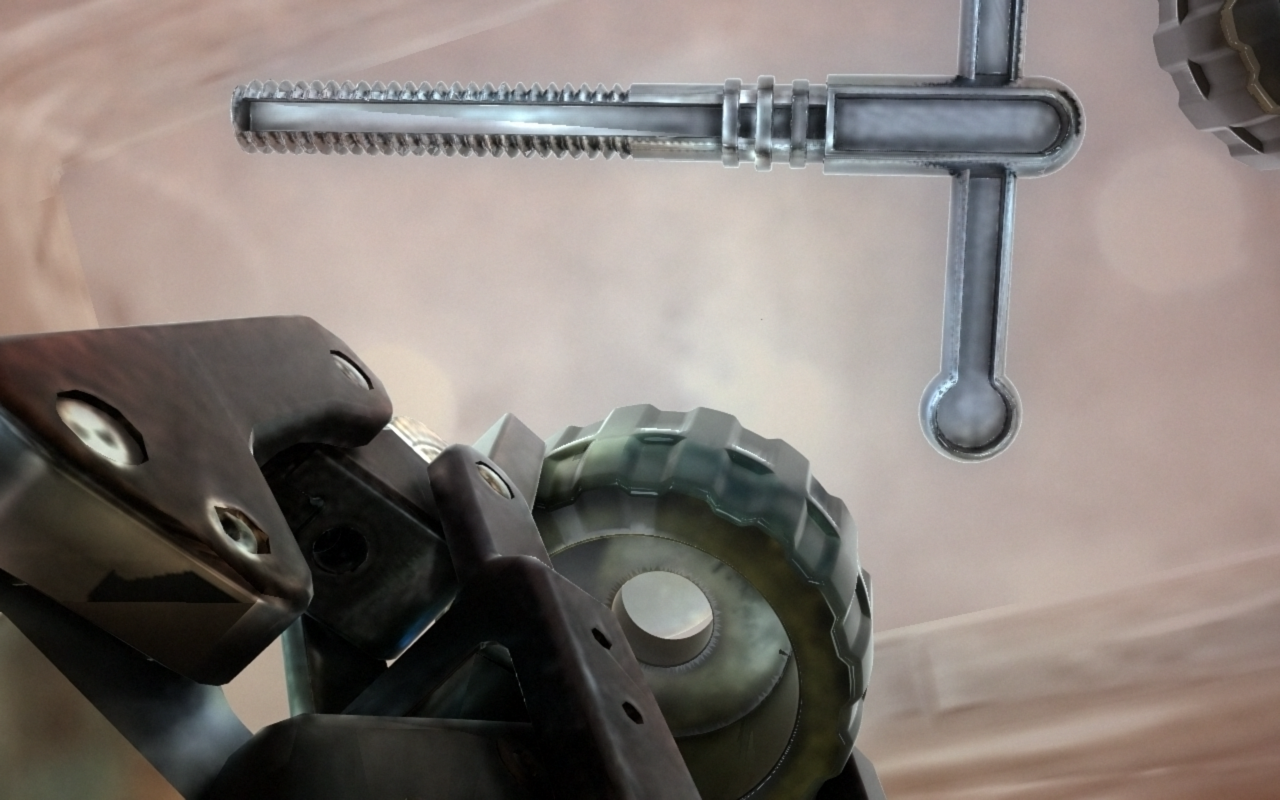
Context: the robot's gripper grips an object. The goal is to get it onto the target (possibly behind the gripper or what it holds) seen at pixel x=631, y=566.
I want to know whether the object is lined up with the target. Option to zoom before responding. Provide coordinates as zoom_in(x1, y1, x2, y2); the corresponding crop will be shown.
zoom_in(450, 160, 1090, 800)
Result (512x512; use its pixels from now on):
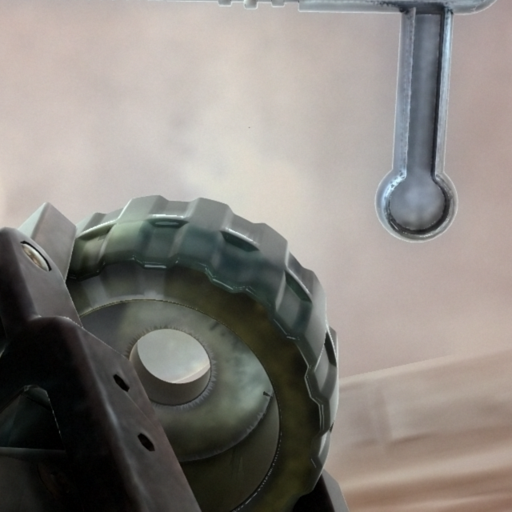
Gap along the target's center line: 6 mm
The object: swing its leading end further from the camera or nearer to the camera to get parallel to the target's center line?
Further
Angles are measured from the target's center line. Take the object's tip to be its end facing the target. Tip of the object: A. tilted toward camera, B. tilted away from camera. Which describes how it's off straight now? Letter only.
A
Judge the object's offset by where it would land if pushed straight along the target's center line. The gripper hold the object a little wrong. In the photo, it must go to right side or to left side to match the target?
Left side
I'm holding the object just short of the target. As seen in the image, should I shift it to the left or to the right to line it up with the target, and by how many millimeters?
To the left, 7 mm
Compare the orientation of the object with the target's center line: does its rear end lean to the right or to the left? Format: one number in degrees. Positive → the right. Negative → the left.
-4
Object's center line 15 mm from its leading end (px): (165, 380)
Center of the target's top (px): (145, 324)
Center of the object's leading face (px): (176, 345)
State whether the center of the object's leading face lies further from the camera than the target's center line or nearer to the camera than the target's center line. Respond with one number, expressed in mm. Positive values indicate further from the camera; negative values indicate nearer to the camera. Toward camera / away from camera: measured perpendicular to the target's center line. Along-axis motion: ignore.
1
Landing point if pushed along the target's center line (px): (178, 335)
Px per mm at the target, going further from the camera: 4.8
